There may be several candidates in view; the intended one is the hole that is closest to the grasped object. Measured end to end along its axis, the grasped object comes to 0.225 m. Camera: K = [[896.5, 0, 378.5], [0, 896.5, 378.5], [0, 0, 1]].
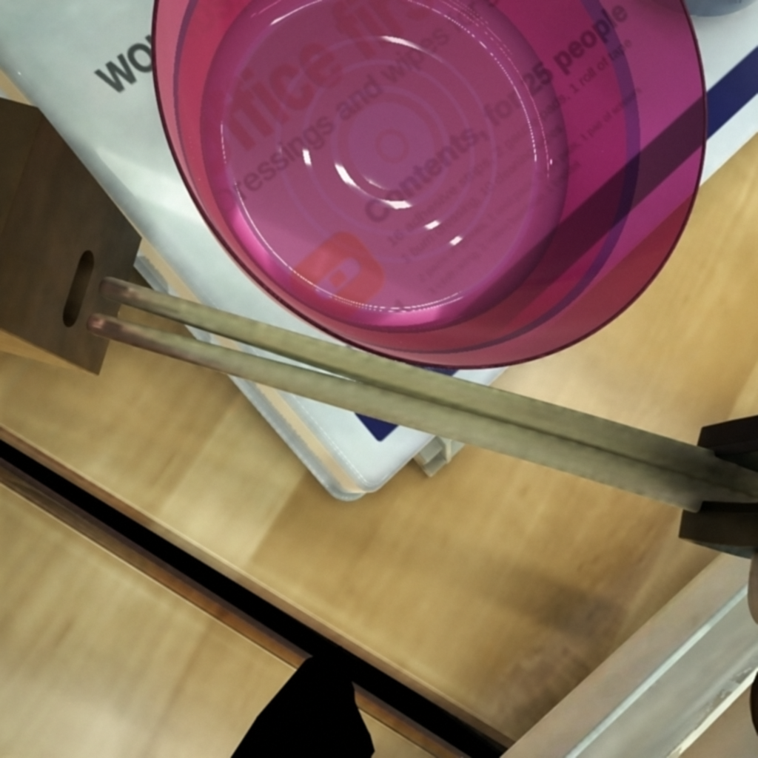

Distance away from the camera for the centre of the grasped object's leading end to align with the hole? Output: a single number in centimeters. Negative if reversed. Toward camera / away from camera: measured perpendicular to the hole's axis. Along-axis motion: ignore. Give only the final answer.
+0.99

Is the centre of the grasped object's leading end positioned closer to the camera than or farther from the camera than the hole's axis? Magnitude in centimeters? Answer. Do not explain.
Closer, 0.99 cm

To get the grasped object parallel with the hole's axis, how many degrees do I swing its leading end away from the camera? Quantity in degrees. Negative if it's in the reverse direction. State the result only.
+3

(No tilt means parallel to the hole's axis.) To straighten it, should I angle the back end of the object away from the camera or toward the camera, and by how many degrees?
Toward the camera, 3 degrees

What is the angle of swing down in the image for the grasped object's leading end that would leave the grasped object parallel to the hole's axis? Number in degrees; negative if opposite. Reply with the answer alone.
+1

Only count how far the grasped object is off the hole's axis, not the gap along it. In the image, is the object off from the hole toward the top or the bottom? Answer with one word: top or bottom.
bottom
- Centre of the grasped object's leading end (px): (94, 303)
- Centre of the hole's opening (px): (78, 288)
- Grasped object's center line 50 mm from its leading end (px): (364, 383)
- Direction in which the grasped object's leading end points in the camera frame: [-0.96, -0.28, -0.05]
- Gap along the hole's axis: 0.69 cm
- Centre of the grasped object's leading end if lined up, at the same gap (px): (113, 298)
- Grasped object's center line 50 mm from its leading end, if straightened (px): (366, 376)
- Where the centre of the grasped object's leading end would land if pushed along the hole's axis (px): (57, 293)
